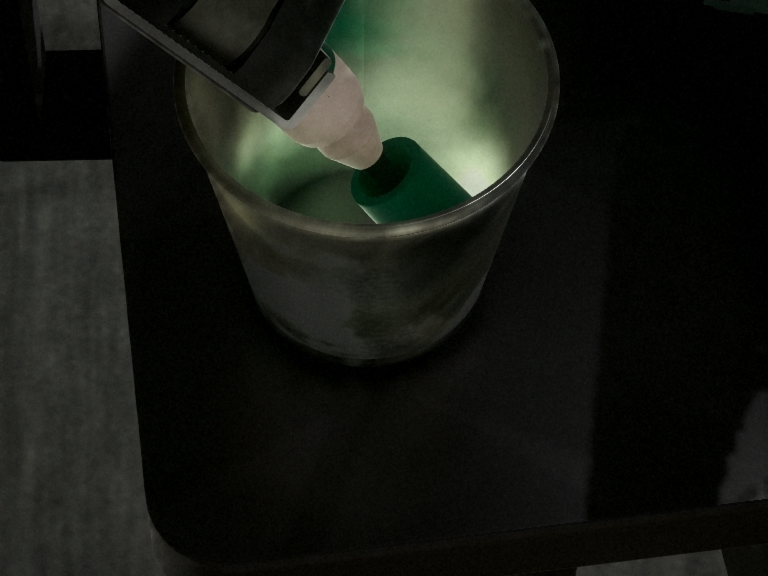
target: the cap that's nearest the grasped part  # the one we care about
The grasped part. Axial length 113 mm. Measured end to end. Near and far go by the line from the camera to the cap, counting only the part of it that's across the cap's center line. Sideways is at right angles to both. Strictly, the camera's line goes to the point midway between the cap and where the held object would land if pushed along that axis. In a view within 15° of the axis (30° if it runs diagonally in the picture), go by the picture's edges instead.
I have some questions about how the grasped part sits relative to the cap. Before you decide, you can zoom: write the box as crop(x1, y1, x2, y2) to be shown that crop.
crop(280, 70, 470, 260)
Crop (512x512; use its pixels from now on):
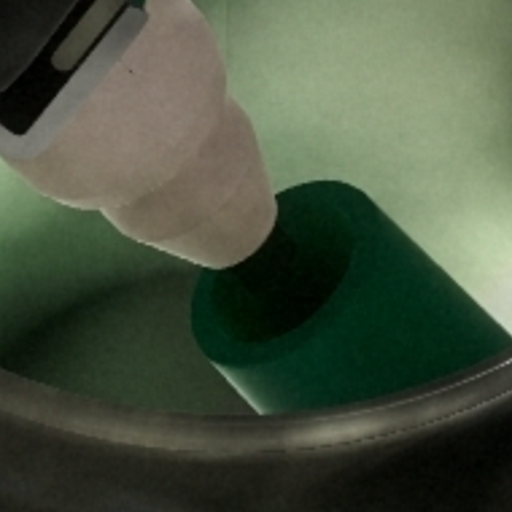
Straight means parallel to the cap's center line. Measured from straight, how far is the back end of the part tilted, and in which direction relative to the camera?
2°, toward the camera
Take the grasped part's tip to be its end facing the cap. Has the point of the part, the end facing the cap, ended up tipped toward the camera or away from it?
Away from it
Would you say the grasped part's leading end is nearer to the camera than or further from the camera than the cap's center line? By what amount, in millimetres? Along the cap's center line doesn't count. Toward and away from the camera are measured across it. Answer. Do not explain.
Nearer, 5.5 mm
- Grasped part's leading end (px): [284, 273]
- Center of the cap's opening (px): [282, 271]
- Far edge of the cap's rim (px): [245, 233]
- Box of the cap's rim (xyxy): [210, 201, 354, 342]
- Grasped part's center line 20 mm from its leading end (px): [131, 109]
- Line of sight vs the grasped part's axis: 50°
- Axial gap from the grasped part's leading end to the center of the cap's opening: 4.0 mm
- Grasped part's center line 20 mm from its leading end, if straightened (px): [123, 108]
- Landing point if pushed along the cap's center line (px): [314, 304]
